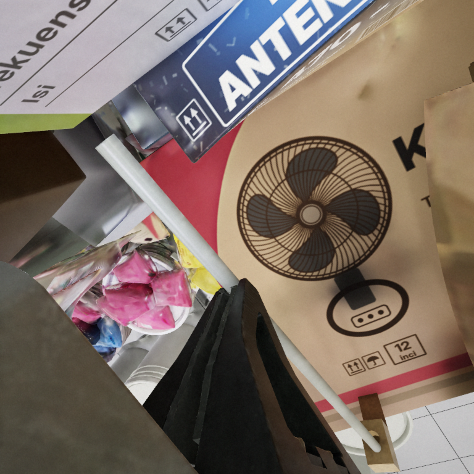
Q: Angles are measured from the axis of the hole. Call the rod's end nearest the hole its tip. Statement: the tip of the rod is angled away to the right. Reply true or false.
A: true
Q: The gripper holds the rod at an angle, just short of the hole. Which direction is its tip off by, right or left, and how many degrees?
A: Right, 2 degrees
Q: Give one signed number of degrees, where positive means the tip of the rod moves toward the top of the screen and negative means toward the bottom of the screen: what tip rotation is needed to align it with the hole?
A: 3
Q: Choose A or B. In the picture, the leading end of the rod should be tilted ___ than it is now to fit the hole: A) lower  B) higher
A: B
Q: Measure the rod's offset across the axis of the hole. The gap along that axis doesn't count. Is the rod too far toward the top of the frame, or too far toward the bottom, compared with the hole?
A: Too far toward the bottom
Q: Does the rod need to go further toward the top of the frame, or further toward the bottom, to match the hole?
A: Further toward the top
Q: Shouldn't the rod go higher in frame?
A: Yes
